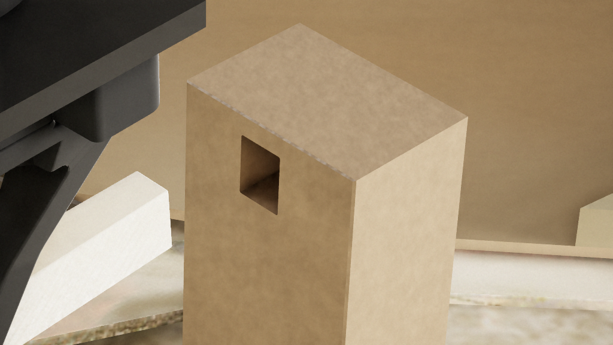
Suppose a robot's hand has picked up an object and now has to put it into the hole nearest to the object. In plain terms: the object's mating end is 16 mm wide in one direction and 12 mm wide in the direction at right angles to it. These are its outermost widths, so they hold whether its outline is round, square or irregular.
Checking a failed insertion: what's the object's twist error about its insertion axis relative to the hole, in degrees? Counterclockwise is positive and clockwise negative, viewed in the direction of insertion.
3°
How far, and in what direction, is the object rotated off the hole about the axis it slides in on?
3 degrees counterclockwise
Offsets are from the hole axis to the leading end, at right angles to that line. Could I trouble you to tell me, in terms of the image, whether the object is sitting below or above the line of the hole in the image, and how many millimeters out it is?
Above, 5 mm
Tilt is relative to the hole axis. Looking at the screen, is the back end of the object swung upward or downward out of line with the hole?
downward
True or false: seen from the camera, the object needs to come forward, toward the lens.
False
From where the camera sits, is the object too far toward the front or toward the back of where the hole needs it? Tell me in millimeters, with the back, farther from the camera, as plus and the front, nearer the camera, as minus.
-2 mm
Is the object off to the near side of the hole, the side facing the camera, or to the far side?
near
